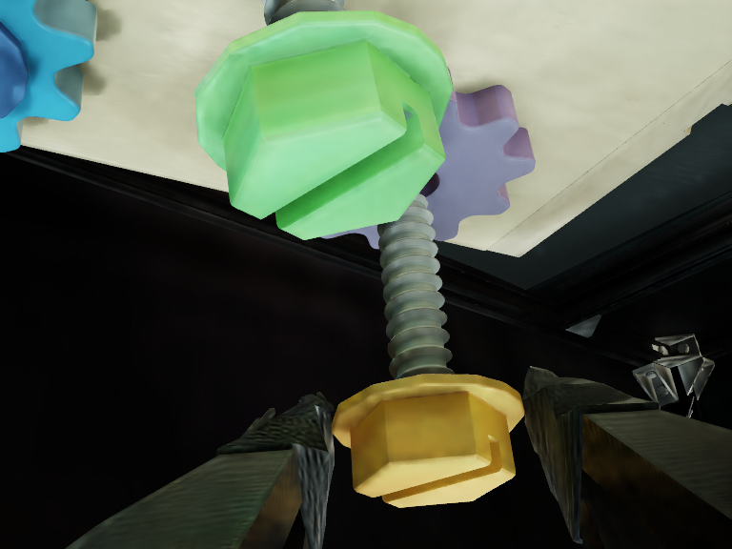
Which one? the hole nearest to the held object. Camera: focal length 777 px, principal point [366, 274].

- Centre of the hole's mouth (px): [408, 185]
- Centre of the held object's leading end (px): [401, 205]
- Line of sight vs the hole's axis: 56°
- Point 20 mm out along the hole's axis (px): [420, 267]
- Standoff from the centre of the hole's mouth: 4.9 mm
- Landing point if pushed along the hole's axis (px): [398, 186]
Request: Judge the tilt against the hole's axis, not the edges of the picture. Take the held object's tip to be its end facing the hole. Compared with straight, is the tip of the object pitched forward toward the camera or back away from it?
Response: The tip is pitched back away from the camera.
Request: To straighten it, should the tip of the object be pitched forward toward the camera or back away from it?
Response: The tip should be pitched forward toward the camera.
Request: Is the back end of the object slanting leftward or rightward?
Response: It slants leftward.
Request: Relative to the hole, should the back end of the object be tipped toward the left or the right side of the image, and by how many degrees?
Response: Toward the right side, 2 degrees
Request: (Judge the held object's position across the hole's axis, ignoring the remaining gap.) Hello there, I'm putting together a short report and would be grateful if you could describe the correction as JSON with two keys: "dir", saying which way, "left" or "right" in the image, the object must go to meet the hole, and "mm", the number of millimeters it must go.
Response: {"dir": "right", "mm": 2.0}
